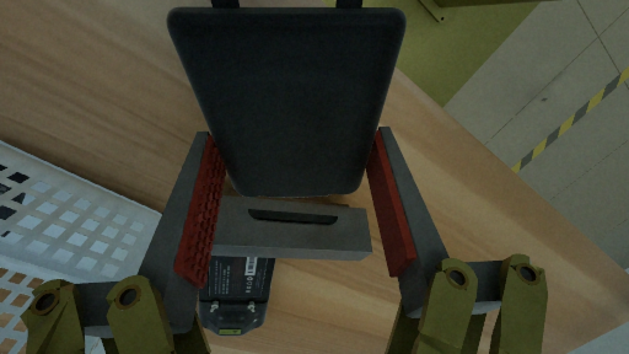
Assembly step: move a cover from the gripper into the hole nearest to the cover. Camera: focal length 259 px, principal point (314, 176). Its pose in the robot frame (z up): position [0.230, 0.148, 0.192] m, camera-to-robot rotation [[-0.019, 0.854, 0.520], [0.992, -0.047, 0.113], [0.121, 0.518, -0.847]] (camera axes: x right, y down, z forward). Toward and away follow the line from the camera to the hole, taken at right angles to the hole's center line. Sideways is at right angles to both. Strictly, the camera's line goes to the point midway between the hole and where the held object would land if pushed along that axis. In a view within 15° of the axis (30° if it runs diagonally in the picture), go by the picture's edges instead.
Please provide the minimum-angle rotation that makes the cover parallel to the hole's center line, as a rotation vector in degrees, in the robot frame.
[-6, 5, -13]
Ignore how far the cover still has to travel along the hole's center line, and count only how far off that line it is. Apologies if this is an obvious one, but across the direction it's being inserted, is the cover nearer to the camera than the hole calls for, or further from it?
nearer
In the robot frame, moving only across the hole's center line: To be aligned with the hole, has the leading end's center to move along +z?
no
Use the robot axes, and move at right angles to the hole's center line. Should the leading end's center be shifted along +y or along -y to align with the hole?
+y
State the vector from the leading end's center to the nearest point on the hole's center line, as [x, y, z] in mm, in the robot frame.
[-2.4, 9.8, -9.0]
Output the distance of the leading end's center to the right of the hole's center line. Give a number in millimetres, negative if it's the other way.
-4.7
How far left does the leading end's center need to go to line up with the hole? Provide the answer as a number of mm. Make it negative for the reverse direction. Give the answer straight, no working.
-4.7
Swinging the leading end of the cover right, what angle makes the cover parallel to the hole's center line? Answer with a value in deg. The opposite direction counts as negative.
-15
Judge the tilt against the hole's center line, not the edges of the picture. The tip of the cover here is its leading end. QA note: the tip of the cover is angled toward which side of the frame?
Right
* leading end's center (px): (298, 193)
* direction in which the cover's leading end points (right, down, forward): [-0.02, 0.59, 0.81]
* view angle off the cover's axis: 32 degrees
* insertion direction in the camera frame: [-0.27, 0.52, 0.81]
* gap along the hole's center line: 53.8 mm
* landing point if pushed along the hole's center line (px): (281, 229)
